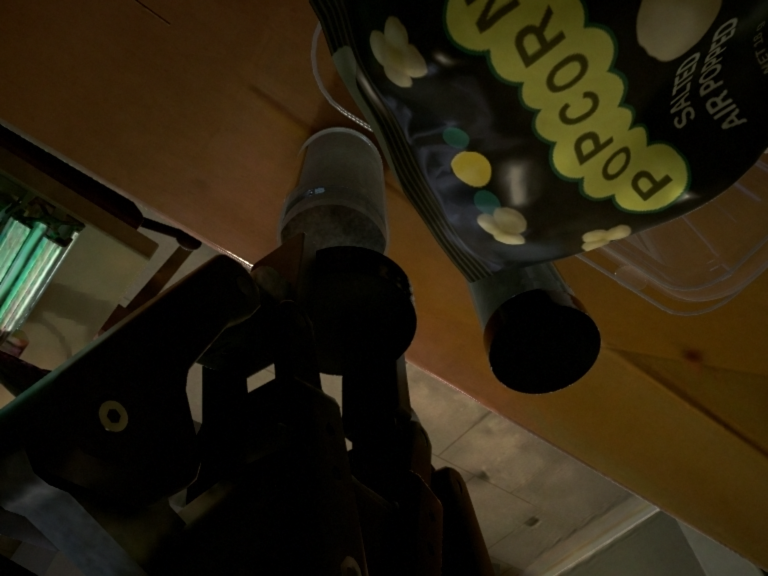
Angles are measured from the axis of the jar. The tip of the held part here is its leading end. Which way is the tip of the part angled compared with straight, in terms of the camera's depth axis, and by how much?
Toward the camera, 7°
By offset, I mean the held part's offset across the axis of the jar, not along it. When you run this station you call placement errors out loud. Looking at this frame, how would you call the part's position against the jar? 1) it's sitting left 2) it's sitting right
2
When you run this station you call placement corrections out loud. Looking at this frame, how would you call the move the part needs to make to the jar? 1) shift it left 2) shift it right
1
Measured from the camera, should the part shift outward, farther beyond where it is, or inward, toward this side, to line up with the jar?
Inward
